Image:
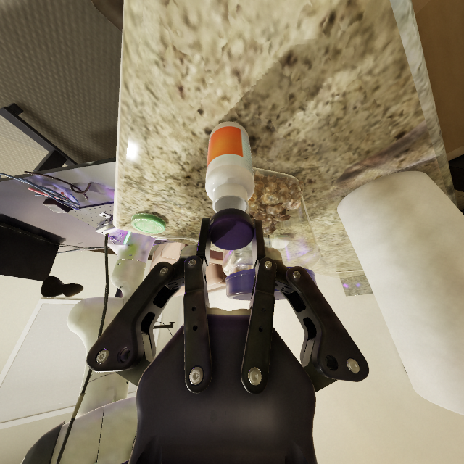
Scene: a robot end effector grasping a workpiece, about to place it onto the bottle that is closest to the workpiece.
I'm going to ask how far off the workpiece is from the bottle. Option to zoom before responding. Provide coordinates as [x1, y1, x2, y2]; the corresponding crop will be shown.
[190, 170, 290, 270]
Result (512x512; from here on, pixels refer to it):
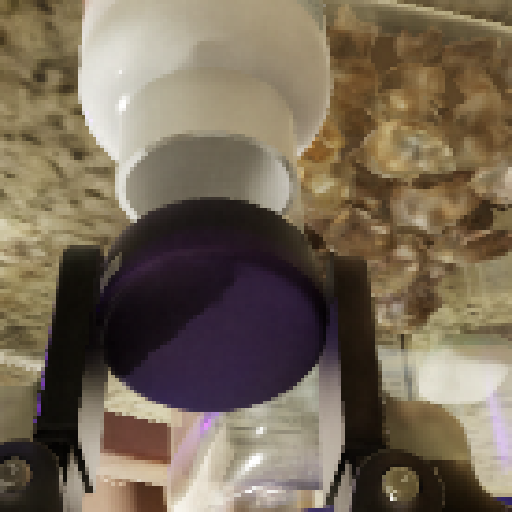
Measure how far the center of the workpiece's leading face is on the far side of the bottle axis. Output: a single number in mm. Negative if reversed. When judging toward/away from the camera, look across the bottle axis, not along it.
5.2
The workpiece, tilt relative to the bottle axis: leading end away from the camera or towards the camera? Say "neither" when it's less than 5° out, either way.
away
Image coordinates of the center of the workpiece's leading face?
x=210, y=285
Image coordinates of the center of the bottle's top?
x=207, y=192
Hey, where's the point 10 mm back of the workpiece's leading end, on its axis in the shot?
x=211, y=323
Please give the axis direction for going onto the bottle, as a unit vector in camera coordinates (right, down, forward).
[-0.02, -0.88, 0.48]
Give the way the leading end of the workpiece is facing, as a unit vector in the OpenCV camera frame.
[-0.03, -0.70, 0.71]
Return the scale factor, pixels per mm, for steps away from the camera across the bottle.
3.3
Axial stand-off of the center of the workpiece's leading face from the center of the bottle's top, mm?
17.0 mm
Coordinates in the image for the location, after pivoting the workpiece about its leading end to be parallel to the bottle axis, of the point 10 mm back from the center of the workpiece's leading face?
x=211, y=333
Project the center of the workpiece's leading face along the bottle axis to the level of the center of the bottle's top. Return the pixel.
x=209, y=209
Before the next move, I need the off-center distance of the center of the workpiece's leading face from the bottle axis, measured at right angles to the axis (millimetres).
5.2 mm
